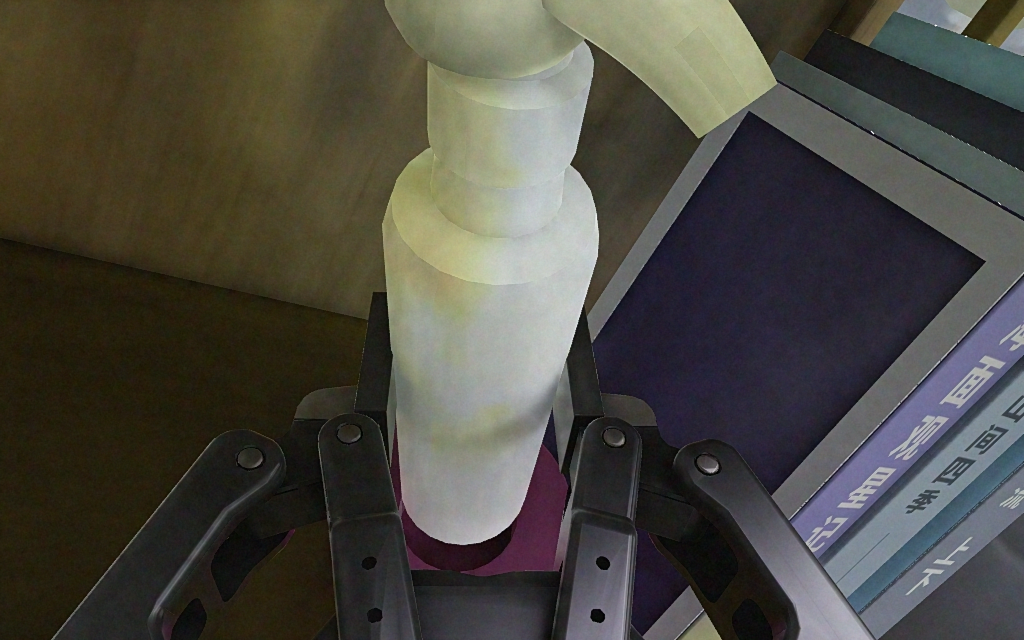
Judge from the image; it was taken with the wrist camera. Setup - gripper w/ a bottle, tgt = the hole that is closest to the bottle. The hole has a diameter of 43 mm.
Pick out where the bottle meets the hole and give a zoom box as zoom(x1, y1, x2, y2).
zoom(90, 100, 630, 640)
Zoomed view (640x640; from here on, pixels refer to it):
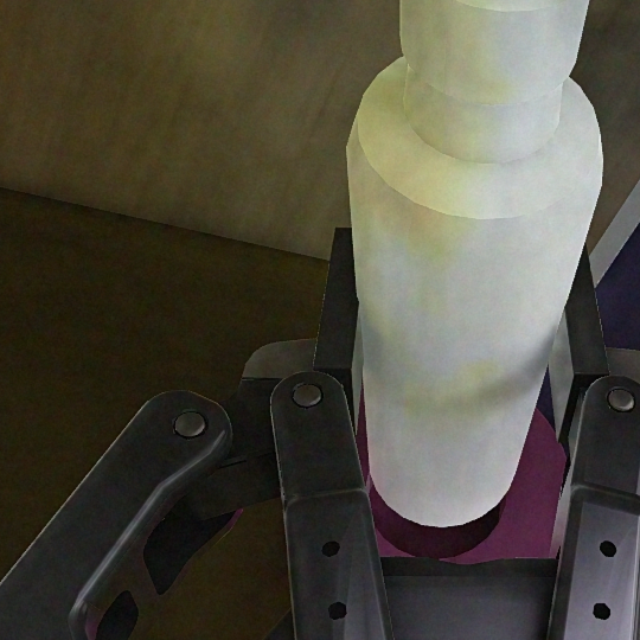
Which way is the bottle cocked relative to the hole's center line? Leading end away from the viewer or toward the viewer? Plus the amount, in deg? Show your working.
Leading end at (443, 454)
50 mm back along its center line: (454, 370)
If it were straight, that would be at (457, 373)
The difference has a component of 2.4 px away from the viewer
At about 3.88 px/mm, that's 2.4 / 3.88 = 0.6 mm
Its back end leans asin(0.6 / 50) = 1° that way, so its leading end points toward the viewer
=> 1 degree toward
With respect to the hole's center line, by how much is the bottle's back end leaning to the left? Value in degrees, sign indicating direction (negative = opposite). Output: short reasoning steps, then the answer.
Leading end at (443, 454)
50 mm back along its center line: (454, 370)
If it were straight, that would be at (457, 373)
The difference has a component of 3.8 px to the left
At about 4.32 px/mm, that's 3.8 / 4.32 = 0.9 mm
Its back end leans asin(0.9 / 50) = 1° that way, so its leading end points to the right
=> 1
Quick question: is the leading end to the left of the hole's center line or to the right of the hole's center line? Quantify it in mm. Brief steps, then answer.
Leading end at (443, 454), hole at (437, 487)
Gap along the axis ≈ 25.1 mm
Pushed straight in, it lands at (438, 485)
Its miss has a component of 0.8 px to the right
Scale that way ≈ 3.29 px/mm
Offset = 0.8 / 3.29 = 0.2 mm
=> 0.2 mm right
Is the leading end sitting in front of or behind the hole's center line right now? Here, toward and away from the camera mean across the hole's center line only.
behind
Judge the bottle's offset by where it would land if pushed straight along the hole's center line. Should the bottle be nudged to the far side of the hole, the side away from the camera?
No
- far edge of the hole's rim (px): (448, 422)
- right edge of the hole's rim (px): (507, 499)
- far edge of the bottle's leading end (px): (455, 388)
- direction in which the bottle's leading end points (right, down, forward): [-0.10, 0.58, 0.81]
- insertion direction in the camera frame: [-0.12, 0.56, 0.82]
